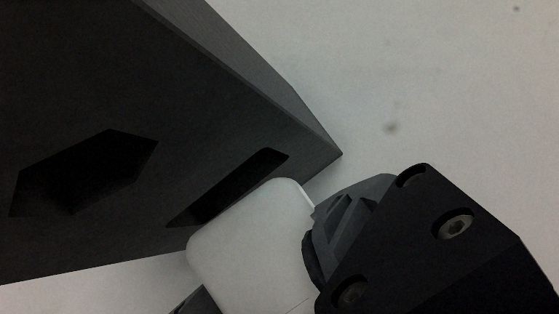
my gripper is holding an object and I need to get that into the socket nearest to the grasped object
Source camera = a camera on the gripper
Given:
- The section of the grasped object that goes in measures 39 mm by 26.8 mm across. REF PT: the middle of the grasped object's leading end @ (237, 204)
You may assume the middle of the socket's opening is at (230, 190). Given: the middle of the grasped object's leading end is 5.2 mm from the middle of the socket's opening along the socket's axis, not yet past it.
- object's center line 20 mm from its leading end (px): (273, 257)
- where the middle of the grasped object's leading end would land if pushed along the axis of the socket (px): (228, 191)
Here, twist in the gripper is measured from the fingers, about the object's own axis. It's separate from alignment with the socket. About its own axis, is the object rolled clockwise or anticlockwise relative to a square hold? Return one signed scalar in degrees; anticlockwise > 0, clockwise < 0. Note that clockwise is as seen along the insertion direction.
-7
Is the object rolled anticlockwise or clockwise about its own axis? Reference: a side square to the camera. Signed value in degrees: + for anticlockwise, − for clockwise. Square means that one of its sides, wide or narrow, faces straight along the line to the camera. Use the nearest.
10
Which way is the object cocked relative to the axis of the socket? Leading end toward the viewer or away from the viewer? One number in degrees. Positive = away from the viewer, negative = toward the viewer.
-10
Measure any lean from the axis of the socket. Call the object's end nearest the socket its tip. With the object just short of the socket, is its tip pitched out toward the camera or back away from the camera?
Out toward the camera
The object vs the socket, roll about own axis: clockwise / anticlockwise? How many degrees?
8° clockwise
